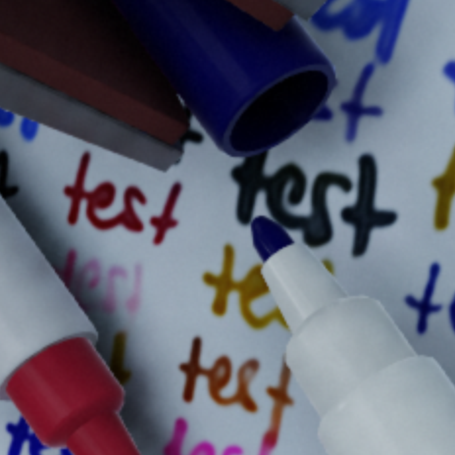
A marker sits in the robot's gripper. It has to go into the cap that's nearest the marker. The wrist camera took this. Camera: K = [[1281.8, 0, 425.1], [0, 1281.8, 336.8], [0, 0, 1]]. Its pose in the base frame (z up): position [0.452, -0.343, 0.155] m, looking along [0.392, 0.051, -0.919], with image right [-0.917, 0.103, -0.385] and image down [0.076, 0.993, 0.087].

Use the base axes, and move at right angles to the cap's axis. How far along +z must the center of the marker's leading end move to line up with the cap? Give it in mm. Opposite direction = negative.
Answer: 2

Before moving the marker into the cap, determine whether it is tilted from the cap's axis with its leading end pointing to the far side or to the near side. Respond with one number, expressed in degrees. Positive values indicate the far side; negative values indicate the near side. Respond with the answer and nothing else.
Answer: 6

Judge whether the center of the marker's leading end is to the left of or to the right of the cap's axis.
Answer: left

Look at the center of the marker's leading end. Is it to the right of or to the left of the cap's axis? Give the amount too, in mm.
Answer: 10 mm left

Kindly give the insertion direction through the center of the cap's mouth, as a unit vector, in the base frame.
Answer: [0.56, -0.83, -0.03]

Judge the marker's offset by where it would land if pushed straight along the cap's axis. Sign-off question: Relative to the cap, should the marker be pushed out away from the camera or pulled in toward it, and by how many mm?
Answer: In toward the camera, 6 mm

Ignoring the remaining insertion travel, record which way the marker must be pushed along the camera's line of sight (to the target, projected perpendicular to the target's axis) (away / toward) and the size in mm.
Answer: Toward, 6 mm

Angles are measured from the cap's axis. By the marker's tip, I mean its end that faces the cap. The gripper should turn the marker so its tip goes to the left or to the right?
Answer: So the tip goes to the left.

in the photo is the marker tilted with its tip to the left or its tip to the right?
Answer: right

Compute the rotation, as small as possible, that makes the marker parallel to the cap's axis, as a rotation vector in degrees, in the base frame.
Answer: [-5, -4, 0]

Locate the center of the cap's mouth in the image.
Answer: (279, 112)

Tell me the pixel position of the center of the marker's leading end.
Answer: (255, 216)

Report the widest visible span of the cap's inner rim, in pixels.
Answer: 118

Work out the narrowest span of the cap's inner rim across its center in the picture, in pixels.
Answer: 48

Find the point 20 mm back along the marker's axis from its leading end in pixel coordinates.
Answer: (343, 349)

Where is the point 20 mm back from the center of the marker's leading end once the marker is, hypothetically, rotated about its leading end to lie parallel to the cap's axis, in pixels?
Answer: (352, 348)

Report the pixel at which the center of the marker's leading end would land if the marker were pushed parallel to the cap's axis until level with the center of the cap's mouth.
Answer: (226, 178)

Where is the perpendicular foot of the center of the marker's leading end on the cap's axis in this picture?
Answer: (309, 151)
